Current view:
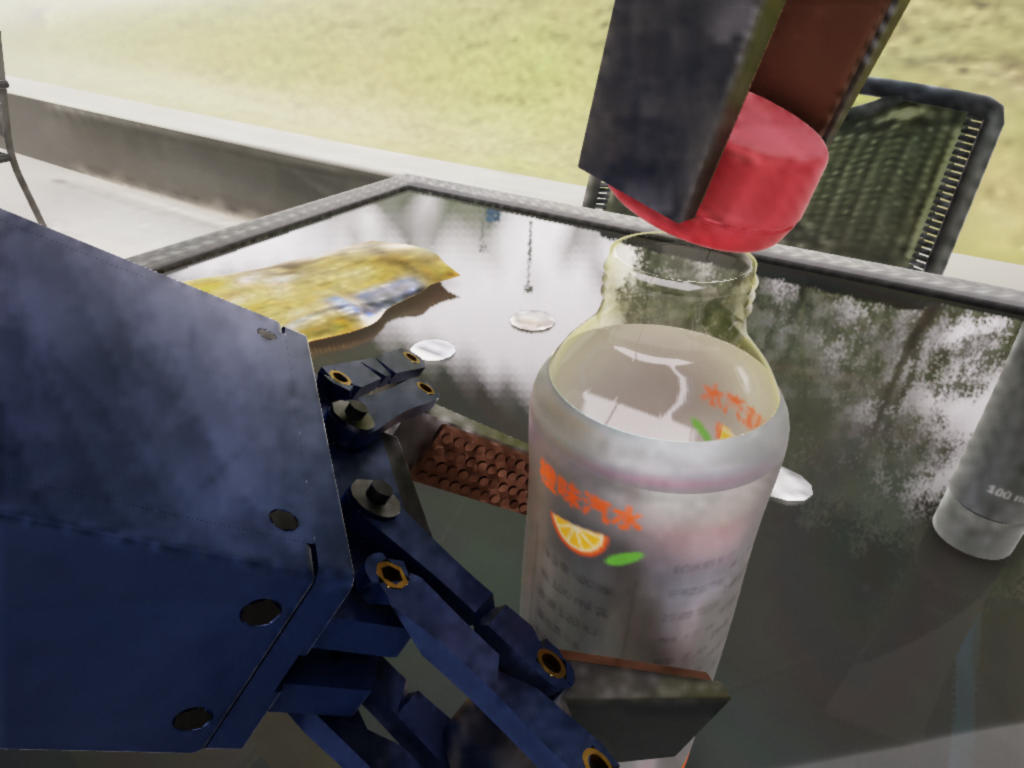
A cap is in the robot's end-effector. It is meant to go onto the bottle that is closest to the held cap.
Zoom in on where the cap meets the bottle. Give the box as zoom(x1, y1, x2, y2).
zoom(520, 80, 800, 360)
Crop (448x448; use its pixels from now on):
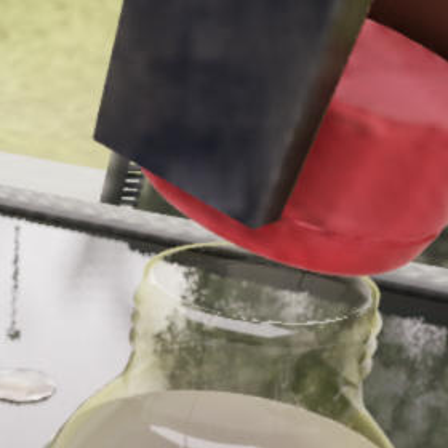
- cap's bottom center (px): [272, 193]
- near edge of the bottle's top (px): [252, 322]
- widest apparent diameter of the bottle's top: 239 px
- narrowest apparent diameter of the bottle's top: 79 px
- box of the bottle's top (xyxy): [143, 242, 380, 324]
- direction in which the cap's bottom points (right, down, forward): [-0.25, 0.70, 0.67]
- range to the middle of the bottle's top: 13.9 cm

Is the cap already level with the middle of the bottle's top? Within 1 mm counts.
no
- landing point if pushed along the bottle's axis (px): [257, 279]

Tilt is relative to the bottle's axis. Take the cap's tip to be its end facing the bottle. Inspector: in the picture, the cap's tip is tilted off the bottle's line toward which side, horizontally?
Left

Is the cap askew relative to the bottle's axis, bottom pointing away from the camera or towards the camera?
away

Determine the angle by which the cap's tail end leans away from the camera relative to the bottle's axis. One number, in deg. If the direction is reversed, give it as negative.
-8

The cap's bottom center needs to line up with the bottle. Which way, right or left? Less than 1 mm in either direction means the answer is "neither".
neither
